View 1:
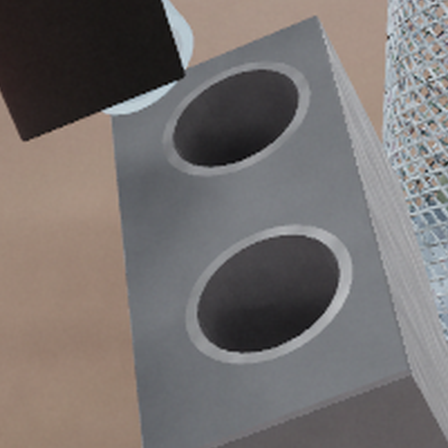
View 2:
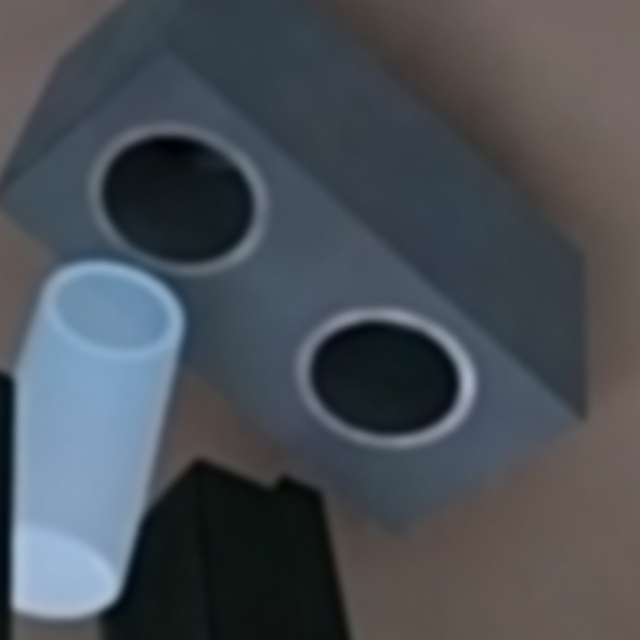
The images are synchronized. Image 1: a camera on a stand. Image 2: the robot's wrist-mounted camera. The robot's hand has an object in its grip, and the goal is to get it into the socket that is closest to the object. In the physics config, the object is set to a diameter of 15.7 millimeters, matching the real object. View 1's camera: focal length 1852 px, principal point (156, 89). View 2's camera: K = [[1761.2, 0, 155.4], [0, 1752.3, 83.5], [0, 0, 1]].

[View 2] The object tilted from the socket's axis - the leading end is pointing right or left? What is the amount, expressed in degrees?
left, 3 degrees
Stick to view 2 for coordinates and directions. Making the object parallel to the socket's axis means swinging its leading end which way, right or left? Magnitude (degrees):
right, 3 degrees
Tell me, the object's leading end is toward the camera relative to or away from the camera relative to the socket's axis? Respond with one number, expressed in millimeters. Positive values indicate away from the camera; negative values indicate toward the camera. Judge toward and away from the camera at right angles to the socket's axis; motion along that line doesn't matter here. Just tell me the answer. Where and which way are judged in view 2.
6.6
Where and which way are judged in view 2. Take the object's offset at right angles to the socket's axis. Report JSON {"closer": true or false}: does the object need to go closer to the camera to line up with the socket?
{"closer": true}
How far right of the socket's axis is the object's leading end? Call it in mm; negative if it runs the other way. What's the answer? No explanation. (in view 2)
-2.8
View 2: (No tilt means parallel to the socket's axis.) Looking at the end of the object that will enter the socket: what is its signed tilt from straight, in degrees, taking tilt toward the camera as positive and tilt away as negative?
10°
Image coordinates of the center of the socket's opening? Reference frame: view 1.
(235, 117)
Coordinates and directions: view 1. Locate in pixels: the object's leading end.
(139, 63)
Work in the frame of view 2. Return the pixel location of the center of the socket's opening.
(177, 201)
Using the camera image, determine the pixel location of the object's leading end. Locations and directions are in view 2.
(112, 312)
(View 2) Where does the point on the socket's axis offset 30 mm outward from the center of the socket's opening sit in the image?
(118, 376)
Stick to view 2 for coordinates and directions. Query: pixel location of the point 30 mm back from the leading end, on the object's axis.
(45, 551)
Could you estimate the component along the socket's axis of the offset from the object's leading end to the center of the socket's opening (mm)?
13.7 mm
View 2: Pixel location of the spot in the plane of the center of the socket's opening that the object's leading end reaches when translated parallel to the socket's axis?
(138, 237)
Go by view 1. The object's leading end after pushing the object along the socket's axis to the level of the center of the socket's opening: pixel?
(184, 140)
